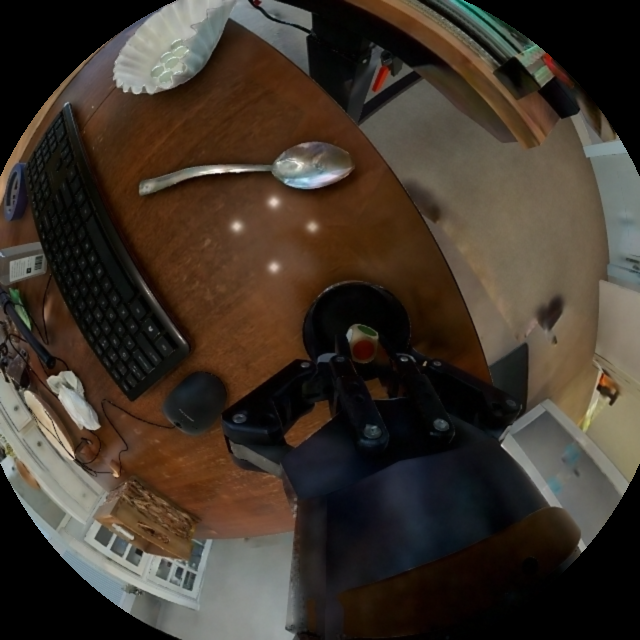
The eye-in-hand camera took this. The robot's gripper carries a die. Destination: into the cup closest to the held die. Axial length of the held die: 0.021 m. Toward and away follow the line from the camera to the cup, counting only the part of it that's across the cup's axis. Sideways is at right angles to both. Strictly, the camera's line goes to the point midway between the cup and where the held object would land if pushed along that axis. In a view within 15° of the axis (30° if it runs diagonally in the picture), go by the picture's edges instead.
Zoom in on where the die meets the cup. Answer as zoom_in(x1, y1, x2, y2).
zoom_in(240, 250, 440, 450)
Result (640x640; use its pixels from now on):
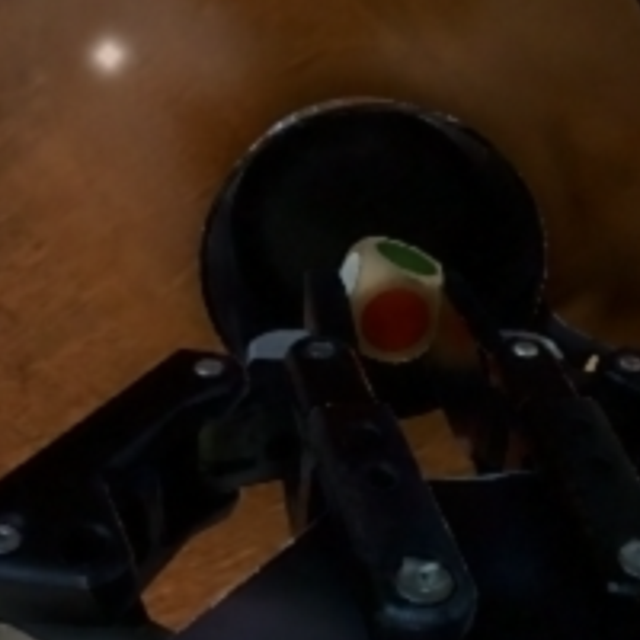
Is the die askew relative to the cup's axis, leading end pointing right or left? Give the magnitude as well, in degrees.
Right, 0.7°
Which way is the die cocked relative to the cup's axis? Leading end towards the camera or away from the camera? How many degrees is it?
Towards, 1.0°
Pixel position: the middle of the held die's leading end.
[380, 279]
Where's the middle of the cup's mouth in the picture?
[378, 274]
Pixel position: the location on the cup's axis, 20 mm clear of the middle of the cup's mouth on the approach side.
[392, 310]
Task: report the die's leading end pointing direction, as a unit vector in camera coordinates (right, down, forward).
[0.01, -0.34, 0.94]
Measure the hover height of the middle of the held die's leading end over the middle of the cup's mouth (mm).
1.8 mm
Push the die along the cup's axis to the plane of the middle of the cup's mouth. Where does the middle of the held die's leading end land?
[379, 276]
